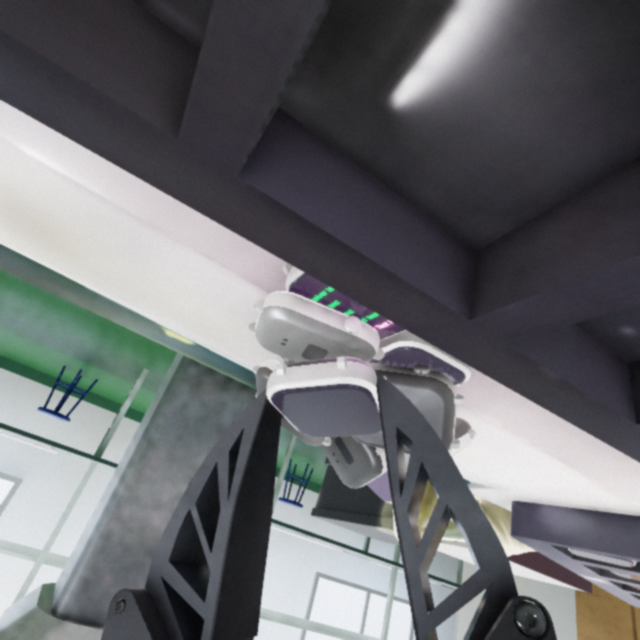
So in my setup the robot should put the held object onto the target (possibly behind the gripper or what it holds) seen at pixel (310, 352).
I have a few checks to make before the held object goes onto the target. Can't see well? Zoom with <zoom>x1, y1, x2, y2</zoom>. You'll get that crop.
<zoom>260, 200, 560, 500</zoom>
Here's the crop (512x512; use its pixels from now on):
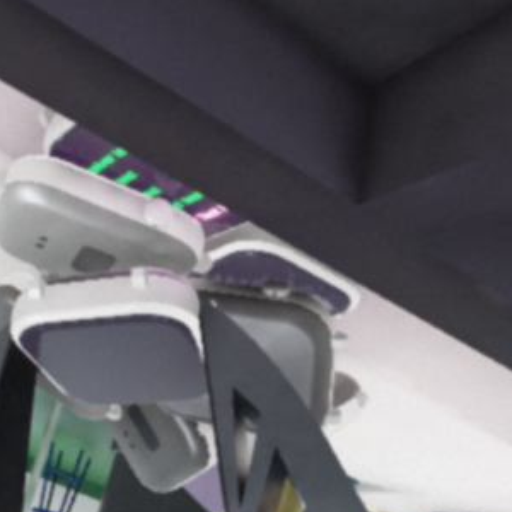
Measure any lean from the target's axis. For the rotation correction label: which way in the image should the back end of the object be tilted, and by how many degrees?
Left, 12°
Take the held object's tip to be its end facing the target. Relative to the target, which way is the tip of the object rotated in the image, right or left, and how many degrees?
Left, 12 degrees
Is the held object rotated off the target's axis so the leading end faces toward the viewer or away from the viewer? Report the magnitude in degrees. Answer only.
Away, 7°
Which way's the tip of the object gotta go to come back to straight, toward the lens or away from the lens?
Toward
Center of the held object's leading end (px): x=123, y=315
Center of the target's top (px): x=85, y=260
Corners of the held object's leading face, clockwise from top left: x=13, y=276, x=179, y=256, x=216, y=349, x=80, y=359
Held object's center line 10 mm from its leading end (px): x=121, y=360
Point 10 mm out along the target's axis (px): x=71, y=301
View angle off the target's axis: 65°
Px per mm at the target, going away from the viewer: 1.9
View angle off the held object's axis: 63°
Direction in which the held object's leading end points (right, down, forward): [0.05, -0.81, 0.59]
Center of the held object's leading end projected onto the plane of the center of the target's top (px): x=134, y=276
